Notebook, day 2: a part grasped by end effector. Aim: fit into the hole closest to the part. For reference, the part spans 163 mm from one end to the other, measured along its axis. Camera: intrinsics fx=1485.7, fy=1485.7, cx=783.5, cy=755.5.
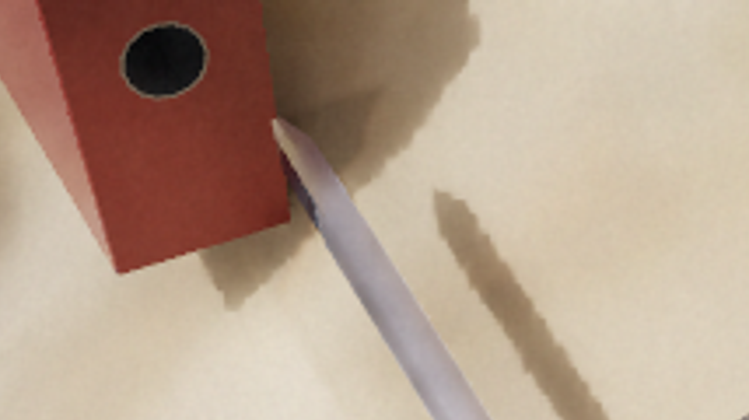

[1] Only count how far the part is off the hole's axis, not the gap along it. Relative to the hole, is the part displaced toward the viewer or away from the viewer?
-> Away from the viewer
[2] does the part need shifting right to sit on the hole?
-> no
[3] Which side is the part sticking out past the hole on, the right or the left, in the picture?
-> right
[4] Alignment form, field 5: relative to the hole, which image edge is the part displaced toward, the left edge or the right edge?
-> Right edge
